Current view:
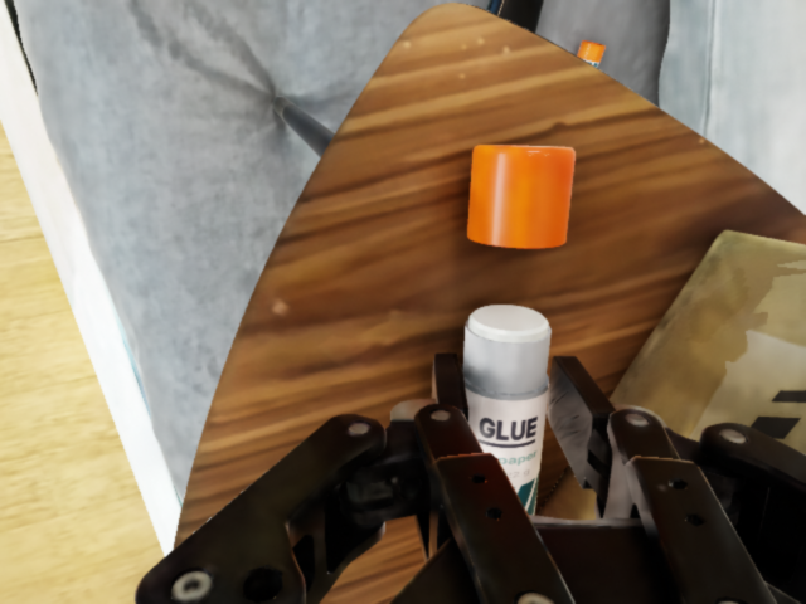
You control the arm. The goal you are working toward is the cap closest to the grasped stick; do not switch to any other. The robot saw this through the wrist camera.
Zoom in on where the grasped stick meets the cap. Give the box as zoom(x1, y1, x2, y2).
zoom(320, 100, 700, 480)
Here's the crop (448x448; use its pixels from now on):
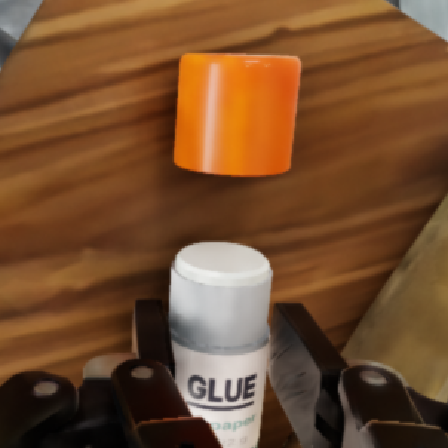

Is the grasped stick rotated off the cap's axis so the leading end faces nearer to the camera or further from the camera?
nearer

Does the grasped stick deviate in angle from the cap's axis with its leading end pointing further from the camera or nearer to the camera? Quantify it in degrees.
3° nearer
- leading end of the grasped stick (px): [222, 255]
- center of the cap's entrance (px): [230, 164]
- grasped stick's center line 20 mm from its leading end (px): [216, 329]
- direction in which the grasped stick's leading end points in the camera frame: [0.01, -0.94, -0.34]
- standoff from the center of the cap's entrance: 21.8 mm
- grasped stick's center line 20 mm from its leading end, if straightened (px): [216, 330]
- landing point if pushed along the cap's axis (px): [229, 167]
